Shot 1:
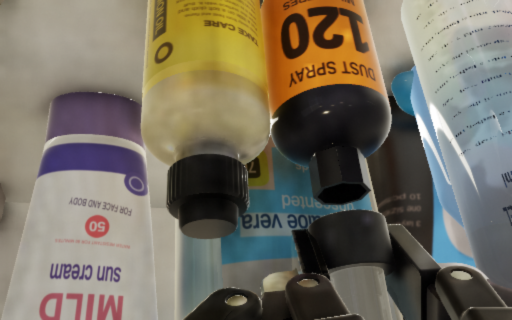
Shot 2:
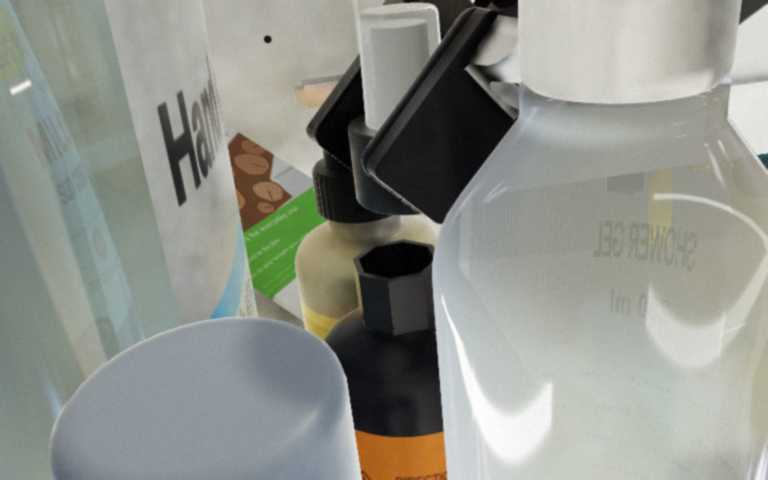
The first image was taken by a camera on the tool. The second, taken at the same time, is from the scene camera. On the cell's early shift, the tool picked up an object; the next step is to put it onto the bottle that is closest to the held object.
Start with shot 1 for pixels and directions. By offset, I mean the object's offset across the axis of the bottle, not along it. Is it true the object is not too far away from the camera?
Yes
